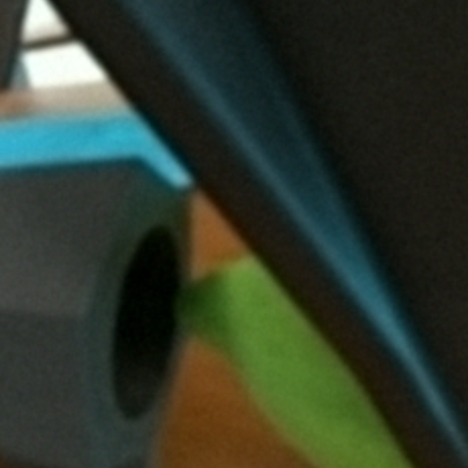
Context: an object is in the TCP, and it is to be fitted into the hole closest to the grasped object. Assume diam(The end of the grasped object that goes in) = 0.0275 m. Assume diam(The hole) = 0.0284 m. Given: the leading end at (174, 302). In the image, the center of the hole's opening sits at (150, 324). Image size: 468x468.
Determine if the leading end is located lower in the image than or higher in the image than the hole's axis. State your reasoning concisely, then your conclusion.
Leading end at (174, 302), hole at (150, 324)
Gap along the axis ≈ 1.5 mm
Pushed straight in, it lands at (164, 301)
Its miss has a component of 24.6 px toward the top of the picture
Scale that way ≈ 6.86 px/mm
Offset = 24.6 / 6.86 = 3.6 mm
=> higher
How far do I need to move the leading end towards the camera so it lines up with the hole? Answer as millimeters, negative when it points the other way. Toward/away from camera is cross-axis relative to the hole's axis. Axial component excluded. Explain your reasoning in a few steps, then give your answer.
Leading end at (174, 302), hole at (150, 324)
Gap along the axis ≈ 1.5 mm
Pushed straight in, it lands at (164, 301)
Its miss has a component of 10.9 px further from the camera
Scale that way ≈ 2.11 px/mm
Offset = 10.9 / 2.11 = 5.2 mm
=> 5.2
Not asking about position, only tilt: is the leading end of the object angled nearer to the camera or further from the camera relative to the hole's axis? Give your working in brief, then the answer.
If it were straight, the object would be seen about 75° from end-on
It's seen about 78° from end-on
Its tail end leans 78 - 75 = 3° further from the camera, so its leading end points nearer to the camera
=> nearer
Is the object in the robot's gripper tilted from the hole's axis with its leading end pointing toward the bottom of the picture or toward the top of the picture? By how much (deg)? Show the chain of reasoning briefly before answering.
Leading end at (174, 302)
10 mm back along its center line: (252, 311)
If it were straight, that would be at (252, 309)
The difference has a component of 2.3 px toward the bottom of the picture
At about 7.38 px/mm, that's 2.3 / 7.38 = 0.3 mm
Its tail end leans asin(0.3 / 10) = 2° that way, so its leading end points toward the top of the picture
=> up, 2°
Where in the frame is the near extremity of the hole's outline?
(113, 323)
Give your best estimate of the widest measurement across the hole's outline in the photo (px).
200 px
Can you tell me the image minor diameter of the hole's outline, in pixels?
64 px
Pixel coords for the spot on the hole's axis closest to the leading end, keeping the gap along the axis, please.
(160, 326)
